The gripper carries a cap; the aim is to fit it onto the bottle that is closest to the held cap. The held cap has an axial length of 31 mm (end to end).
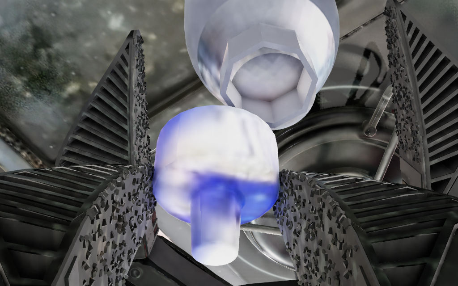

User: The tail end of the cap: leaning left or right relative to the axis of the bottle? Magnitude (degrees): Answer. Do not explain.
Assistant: Left, 2 deg
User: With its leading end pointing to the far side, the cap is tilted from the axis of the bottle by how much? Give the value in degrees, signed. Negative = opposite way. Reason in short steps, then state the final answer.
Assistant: If it were straight, the cap would be seen about 33° from end-on
It's seen about 49° from end-on
Its tail end leans 49 - 33 = 16° to the far side, so its leading end points to the near side
=> -16
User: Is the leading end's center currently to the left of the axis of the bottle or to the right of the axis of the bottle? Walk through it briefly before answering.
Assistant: Leading end at [217, 146], bottle at [268, 86]
Gap along the axis ≈ 8.0 mm
Pushed straight on, it lands at [217, 129]
Its miss has a component of 54.7 px left
Scale that way ≈ 3.89 px/mm
Offset = 54.7 / 3.89 = 14.1 mm
=> Left
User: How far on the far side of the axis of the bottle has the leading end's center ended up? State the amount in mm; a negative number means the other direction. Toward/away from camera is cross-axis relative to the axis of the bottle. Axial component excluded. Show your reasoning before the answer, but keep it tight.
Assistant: Leading end at [217, 146], bottle at [268, 86]
Gap along the axis ≈ 8.0 mm
Pushed straight on, it lands at [217, 129]
Its miss has a component of 38.6 px to the far side
Scale that way ≈ 3.4 px/mm
Offset = 38.6 / 3.4 = 11.4 mm
=> 11.4
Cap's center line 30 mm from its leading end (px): [214, 251]
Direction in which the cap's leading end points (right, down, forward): [0.00, -0.75, 0.66]
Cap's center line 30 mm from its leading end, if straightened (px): [216, 226]
